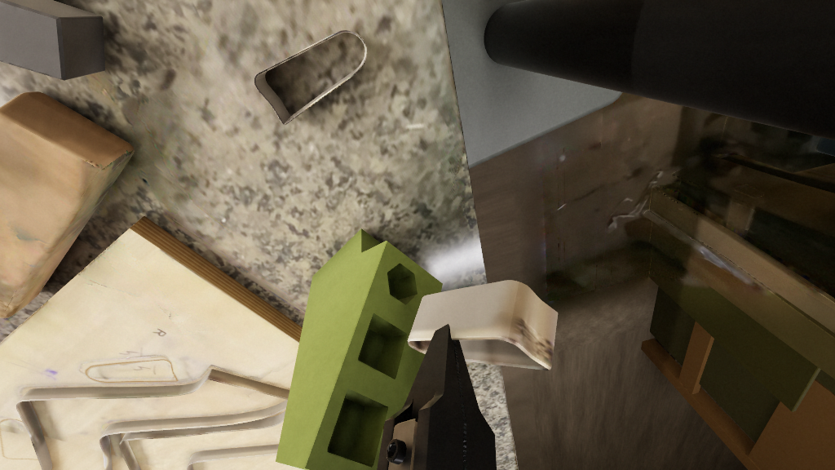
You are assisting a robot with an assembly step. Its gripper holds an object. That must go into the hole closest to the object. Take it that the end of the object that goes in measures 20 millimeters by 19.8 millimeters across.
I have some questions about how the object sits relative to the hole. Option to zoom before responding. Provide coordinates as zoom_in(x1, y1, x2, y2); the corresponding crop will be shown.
zoom_in(320, 190, 600, 470)
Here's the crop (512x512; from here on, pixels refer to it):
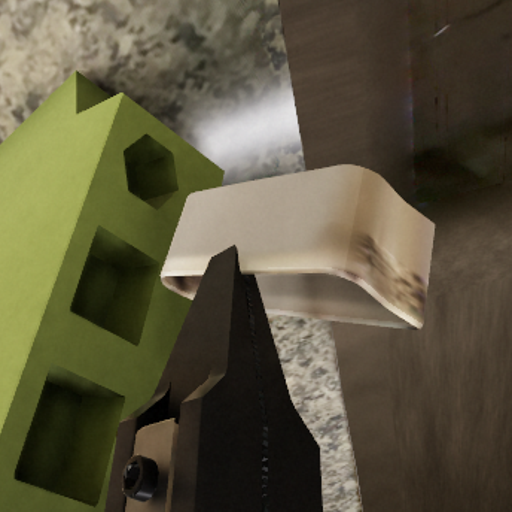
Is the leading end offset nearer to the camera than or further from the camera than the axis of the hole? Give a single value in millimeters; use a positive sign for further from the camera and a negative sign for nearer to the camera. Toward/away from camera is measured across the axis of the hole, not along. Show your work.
Leading end at [184, 250], hole at [118, 285]
Gap along the axis ≈ 26.4 mm
Pushed straight in, it lands at [115, 265]
Its miss has a component of 0.4 px further from the camera
Scale that way ≈ 2.97 px/mm
Offset = 0.4 / 2.97 = 0.1 mm
So: 0.1
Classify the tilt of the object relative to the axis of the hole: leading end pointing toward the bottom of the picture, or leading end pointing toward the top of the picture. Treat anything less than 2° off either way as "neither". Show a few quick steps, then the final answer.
Leading end at [184, 250]
50 mm back along its center line: [364, 247]
If it were straight, that would be at [371, 210]
The difference has a component of 34.5 px toward the bottom of the picture
At about 5.75 px/mm, that's 34.5 / 5.75 = 6.0 mm
Its rear end leans asin(6.0 / 50) = 7° that way, so its leading end points toward the top of the picture
So: Up
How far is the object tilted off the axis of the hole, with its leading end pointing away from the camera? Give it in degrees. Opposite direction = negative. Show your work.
If it were straight, the object would be seen about 45° from end-on
It's seen about 40° from end-on
Its rear end leans 45 - 40 = 5° nearer to the camera, so its leading end points further from the camera
So: 5
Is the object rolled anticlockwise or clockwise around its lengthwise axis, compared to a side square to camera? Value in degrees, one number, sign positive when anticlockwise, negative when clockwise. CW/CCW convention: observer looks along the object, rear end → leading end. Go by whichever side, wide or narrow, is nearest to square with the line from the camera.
-25
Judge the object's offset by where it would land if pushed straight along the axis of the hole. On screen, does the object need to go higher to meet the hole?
No
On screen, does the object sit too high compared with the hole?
Yes
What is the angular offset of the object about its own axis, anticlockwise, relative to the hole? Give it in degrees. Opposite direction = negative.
1
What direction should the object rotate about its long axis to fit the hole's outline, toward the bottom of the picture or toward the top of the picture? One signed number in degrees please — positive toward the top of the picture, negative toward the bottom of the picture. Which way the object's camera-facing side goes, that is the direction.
1
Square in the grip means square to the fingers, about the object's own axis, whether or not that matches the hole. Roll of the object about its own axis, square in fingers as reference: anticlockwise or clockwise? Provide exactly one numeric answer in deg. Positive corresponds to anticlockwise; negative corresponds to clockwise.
-1
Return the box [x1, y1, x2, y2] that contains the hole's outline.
[68, 224, 160, 347]
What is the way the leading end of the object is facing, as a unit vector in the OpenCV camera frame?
[-0.64, 0.21, 0.74]
